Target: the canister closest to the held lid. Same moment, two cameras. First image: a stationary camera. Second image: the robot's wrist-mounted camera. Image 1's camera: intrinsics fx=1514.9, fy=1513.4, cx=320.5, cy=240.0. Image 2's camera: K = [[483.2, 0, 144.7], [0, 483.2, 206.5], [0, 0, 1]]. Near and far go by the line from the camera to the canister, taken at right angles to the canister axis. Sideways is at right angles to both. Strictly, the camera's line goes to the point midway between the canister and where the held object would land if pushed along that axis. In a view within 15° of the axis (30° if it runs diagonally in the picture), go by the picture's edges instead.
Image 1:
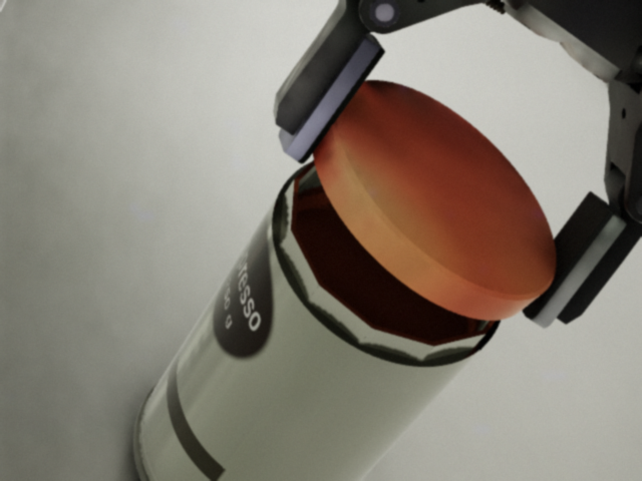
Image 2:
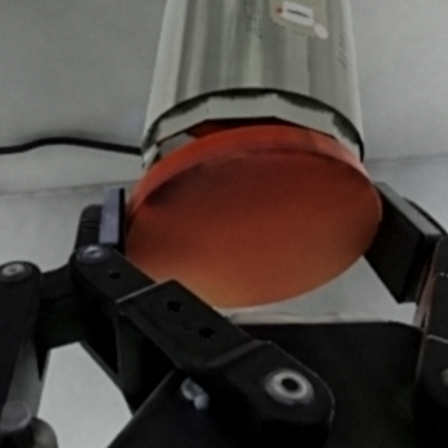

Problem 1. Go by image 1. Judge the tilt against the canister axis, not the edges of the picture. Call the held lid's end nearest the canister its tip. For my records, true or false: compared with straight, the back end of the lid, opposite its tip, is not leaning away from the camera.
False

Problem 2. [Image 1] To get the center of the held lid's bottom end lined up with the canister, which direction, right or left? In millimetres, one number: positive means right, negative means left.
+0.5
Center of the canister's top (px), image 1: (404, 238)
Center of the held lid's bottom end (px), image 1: (425, 208)
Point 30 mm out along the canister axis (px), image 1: (454, 173)
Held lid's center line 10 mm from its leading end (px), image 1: (448, 184)
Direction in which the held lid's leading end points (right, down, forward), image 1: [-0.58, 0.62, 0.53]
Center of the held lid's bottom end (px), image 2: (243, 219)
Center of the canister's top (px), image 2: (246, 184)
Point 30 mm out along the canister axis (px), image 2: (242, 268)
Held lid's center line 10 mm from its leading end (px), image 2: (249, 244)
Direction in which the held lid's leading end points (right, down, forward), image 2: [-0.03, -0.75, 0.66]
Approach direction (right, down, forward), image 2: [0.14, -0.87, 0.48]
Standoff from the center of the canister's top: 13.6 mm
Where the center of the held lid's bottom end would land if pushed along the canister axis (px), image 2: (245, 183)
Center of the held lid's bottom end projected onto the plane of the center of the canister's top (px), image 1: (403, 236)

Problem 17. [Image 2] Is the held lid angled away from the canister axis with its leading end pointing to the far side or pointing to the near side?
Far side

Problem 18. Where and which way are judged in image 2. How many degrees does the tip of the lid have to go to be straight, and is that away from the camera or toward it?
11°, toward the camera
